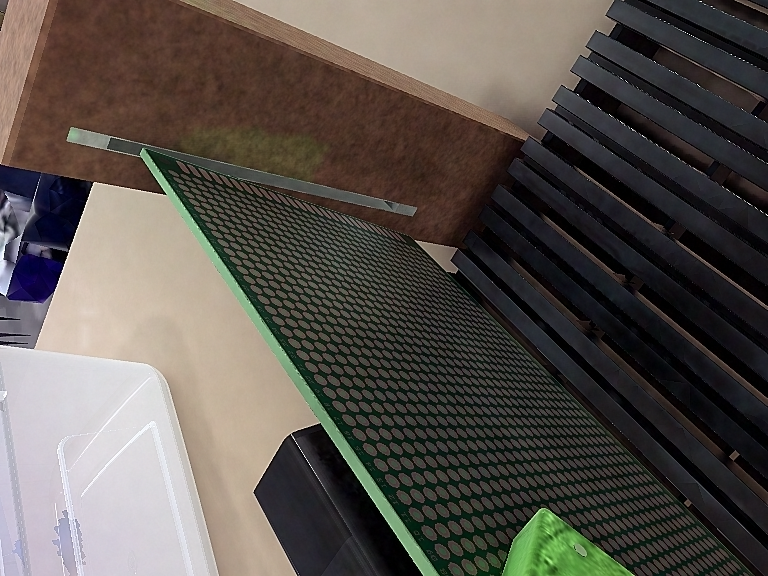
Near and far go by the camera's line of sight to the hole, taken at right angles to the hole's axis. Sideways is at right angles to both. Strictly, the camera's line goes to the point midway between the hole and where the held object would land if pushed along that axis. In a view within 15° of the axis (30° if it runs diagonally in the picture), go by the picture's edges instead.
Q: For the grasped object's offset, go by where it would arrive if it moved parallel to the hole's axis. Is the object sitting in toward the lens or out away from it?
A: out
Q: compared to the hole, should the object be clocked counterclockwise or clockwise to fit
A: counterclockwise
